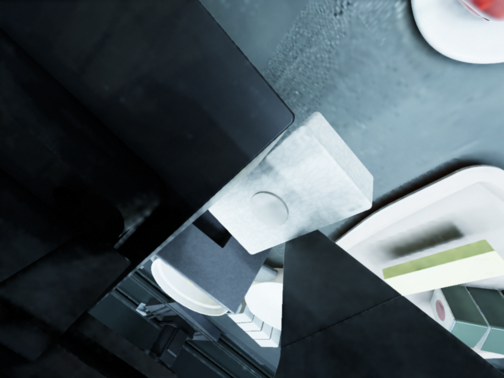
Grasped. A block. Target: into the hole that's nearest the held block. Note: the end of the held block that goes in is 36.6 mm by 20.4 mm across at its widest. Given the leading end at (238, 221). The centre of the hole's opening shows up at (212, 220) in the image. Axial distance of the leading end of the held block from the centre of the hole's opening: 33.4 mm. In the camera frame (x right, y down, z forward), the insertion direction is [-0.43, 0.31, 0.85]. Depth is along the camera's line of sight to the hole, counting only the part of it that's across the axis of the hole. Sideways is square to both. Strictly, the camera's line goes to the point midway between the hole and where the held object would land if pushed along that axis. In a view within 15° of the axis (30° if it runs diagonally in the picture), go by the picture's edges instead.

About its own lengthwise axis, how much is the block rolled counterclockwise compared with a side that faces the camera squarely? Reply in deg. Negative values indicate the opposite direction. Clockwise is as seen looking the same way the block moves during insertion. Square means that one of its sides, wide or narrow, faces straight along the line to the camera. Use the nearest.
15
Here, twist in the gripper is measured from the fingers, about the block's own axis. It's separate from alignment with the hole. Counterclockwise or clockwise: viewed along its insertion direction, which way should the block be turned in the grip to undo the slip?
It should be turned counterclockwise in the grip.
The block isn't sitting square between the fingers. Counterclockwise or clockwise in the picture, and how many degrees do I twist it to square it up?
Counterclockwise, 5°
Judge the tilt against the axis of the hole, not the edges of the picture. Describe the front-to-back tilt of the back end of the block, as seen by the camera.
Leaning away from the camera
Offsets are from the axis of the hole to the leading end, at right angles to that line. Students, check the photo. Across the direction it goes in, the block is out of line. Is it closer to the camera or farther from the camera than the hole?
Farther
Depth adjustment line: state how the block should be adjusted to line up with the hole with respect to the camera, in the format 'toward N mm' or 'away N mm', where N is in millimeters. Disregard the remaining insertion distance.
toward 3 mm
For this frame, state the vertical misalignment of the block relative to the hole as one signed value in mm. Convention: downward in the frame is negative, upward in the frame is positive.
-9 mm
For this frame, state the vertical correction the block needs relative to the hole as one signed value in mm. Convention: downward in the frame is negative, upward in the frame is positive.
+9 mm
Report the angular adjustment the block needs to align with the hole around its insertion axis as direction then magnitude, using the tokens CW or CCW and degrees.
CCW 6
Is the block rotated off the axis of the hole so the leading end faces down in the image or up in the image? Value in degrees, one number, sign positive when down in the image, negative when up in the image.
3
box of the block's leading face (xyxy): [206, 190, 265, 255]
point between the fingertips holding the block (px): (274, 200)
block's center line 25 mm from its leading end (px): (264, 204)
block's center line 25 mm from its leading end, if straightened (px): (257, 212)
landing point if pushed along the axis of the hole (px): (221, 229)
